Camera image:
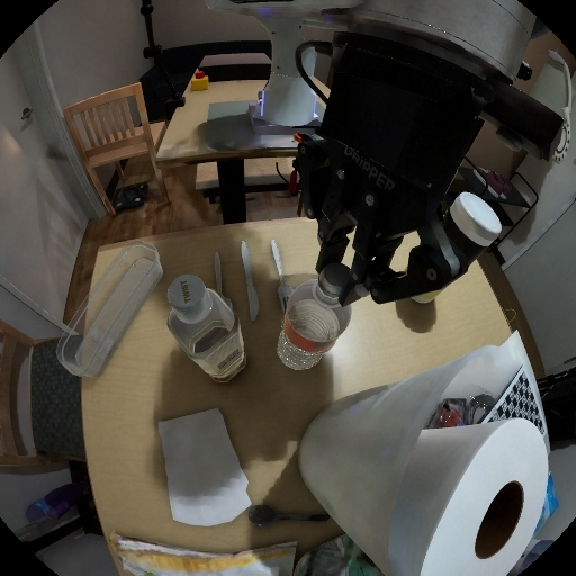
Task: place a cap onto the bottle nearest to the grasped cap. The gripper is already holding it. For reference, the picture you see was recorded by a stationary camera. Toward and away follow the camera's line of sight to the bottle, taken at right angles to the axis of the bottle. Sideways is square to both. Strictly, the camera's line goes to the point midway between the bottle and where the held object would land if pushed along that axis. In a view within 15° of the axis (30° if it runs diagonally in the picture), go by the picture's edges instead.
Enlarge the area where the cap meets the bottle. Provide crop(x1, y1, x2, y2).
crop(280, 210, 400, 330)
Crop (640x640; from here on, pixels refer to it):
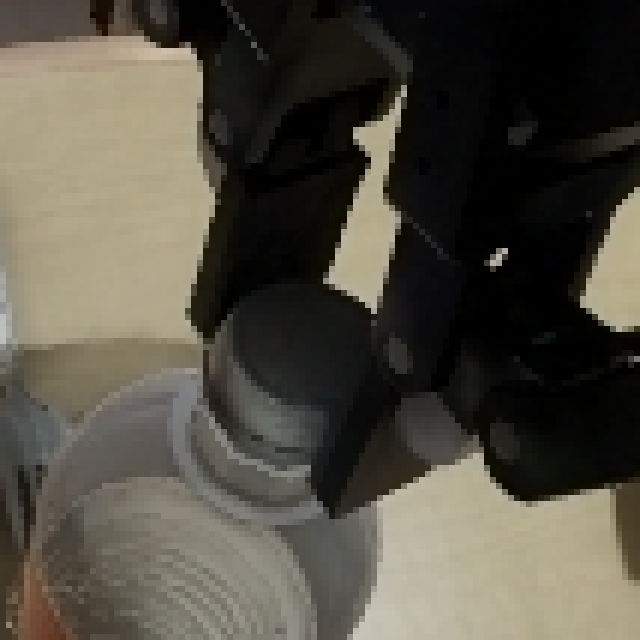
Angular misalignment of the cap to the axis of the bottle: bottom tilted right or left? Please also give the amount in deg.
right, 4.5°
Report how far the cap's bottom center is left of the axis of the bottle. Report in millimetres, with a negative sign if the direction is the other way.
-1.0
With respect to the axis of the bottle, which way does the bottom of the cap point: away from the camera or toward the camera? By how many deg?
toward, 3.3°
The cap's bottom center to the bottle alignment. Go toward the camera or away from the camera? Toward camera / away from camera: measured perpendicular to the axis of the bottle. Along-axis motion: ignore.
toward
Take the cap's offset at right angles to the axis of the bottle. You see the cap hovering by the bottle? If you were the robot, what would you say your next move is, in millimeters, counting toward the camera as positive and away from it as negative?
+3.0 mm
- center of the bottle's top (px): [278, 408]
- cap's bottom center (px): [296, 387]
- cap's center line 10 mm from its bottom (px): [310, 348]
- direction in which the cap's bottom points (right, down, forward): [-0.06, 0.57, 0.82]
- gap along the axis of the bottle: 3.0 mm
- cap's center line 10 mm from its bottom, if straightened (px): [313, 353]
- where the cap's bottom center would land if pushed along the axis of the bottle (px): [291, 397]
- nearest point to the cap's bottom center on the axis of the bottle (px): [283, 398]
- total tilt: 5.6°
